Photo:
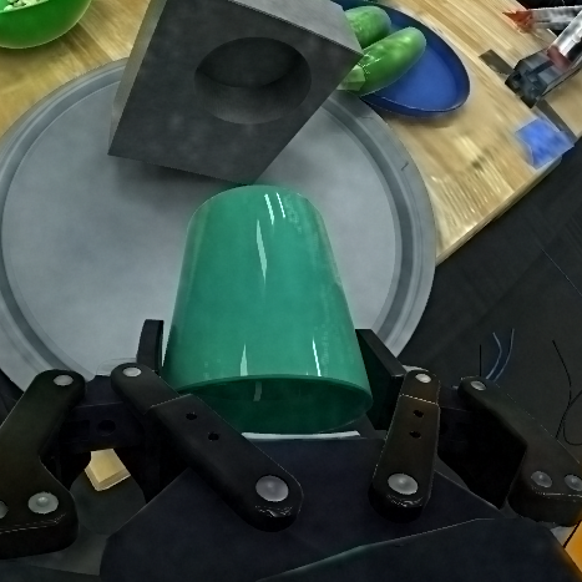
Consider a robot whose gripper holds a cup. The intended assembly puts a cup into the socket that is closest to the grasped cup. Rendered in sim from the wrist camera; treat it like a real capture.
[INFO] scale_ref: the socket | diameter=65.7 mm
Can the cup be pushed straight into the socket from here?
No. Swing the cup's rear end 8 degrees further from the camera, pivoting on its leading end. Move the cup 7.3 mm to the right and 3.6 mm further from the camera. Then push it straight in.
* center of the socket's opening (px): [252, 84]
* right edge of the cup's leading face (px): [320, 222]
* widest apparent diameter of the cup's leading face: 127 px
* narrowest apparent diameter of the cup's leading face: 80 px
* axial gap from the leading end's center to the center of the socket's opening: 94.1 mm
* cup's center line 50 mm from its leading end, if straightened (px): [266, 339]
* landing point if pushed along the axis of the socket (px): [239, 81]
